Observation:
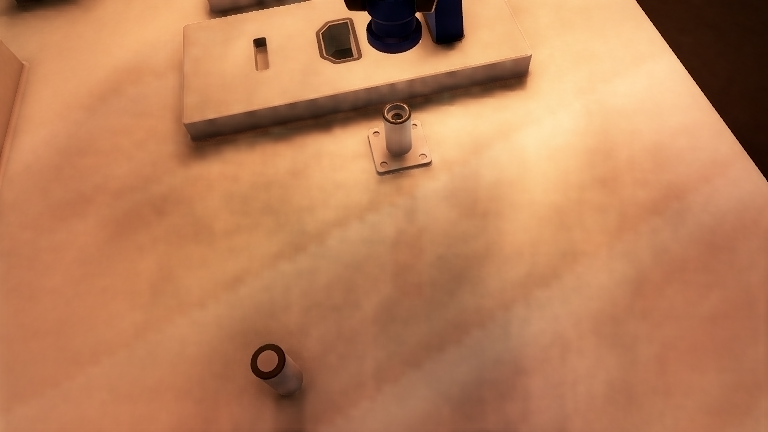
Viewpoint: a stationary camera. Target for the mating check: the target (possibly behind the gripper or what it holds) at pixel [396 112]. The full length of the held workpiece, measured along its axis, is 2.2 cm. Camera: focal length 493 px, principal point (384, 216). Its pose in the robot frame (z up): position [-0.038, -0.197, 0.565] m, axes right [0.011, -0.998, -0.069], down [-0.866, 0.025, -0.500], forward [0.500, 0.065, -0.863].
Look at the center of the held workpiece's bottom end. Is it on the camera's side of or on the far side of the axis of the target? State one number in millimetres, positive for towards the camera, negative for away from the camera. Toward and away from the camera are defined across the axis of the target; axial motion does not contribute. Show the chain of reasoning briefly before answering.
Leading end at (394, 37), target at (396, 112)
Gap along the axis ≈ 20.0 mm
Pushed straight on, it lands at (397, 92)
Its miss has a component of 19.9 px away from the camera
Scale that way ≈ 2.56 px/mm
Offset = 19.9 / 2.56 = 7.8 mm
Answer: -7.8

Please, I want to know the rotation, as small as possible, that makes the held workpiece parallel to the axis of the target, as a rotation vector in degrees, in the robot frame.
[0, -4, 0]

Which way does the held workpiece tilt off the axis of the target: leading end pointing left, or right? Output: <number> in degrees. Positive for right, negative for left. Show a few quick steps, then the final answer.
Leading end at (394, 37)
10 mm back along its center line: (392, 2)
If it were straight, that would be at (392, 3)
The difference has a component of 0.5 px right
At about 4.09 px/mm, that's 0.5 / 4.09 = 0.1 mm
Its top leans asin(0.1 / 10) = 1° that way, so its leading end points left
Answer: -1

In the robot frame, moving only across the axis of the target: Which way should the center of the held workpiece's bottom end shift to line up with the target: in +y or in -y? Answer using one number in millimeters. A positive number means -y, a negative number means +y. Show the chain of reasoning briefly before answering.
Move right ≈ -0.7 mm, along [0.05, -1.00, 0.00]
Move away from the camera ≈ -7.8 mm, along [1.00, 0.05, 0.00]
y: -0.7 × -1.0 + -7.8 × 0.05 = 0.3 mm
Answer: -0.3

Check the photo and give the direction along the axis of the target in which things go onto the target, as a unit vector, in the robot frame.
[0.00, 0.00, -1.00]

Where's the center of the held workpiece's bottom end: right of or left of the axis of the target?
right

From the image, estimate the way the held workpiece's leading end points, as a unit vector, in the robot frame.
[-0.07, 0.01, -1.00]

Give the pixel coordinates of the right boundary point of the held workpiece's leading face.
(421, 35)

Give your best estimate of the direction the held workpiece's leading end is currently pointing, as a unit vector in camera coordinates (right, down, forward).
[0.06, 0.56, 0.83]
